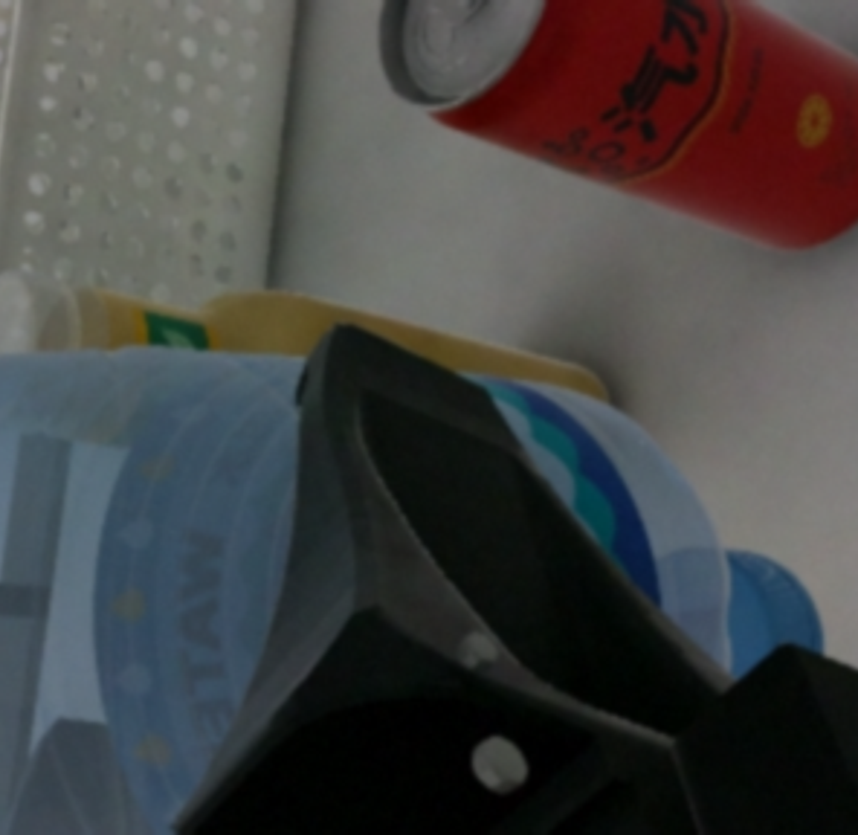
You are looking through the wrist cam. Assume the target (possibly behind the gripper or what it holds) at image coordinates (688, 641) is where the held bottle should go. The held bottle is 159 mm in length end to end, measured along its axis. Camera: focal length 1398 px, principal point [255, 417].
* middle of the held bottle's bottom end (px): [564, 604]
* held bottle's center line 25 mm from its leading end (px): [449, 612]
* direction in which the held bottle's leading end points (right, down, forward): [0.77, 0.04, 0.64]
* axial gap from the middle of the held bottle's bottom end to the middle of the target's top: 32.8 mm
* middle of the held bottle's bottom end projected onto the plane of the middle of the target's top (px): [702, 619]

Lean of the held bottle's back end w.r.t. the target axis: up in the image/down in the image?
down

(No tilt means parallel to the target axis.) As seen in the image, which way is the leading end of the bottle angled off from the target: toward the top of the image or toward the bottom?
top

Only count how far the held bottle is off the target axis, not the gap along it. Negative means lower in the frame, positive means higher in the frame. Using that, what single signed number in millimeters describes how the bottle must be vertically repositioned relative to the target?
-3.6 mm

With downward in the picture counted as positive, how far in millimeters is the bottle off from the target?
-3.6 mm

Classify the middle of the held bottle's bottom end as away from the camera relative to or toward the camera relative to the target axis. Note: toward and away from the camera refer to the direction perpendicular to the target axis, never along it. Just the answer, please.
toward

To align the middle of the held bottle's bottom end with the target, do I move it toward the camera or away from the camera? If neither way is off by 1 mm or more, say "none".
away

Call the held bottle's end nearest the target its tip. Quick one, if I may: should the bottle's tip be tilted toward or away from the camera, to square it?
Toward

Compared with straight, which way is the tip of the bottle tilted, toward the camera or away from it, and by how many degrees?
Away from the camera, 4°
